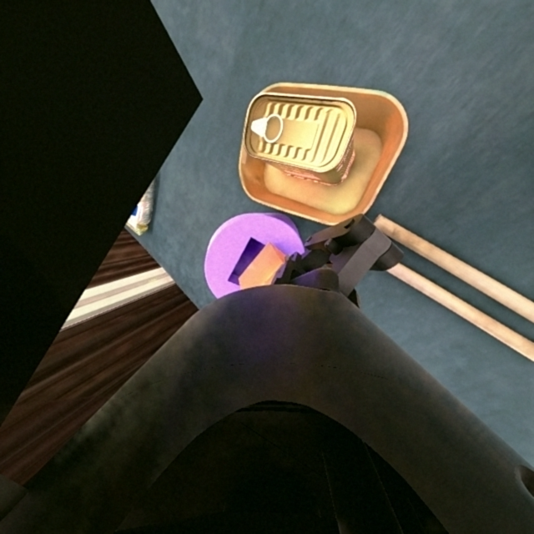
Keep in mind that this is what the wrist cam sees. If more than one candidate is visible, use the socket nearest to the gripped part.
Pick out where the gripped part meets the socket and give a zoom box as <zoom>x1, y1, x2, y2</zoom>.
<zoom>200, 200, 360, 360</zoom>
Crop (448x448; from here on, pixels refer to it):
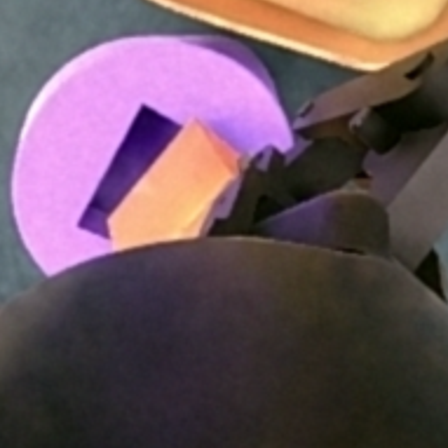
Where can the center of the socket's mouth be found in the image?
(165, 193)
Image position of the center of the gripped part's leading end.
(195, 201)
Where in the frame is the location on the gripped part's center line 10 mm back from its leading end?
(202, 213)
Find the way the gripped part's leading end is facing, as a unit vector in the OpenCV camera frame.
[-0.25, -0.43, 0.87]
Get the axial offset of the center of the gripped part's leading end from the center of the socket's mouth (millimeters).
7.1 mm
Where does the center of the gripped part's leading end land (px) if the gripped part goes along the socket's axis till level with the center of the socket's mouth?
(190, 195)
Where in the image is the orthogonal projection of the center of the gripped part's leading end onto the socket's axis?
(169, 199)
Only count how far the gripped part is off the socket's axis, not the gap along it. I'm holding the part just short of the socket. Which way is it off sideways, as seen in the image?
Right.
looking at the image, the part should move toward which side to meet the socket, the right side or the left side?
the left side
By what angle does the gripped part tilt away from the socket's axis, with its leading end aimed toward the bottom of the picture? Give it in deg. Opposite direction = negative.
-4.5
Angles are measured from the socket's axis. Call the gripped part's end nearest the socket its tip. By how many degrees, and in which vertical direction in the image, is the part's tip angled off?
4.5° up
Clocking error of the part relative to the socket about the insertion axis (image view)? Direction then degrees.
CW 9.3 deg
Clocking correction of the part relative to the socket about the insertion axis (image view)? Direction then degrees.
CCW 9.3 deg
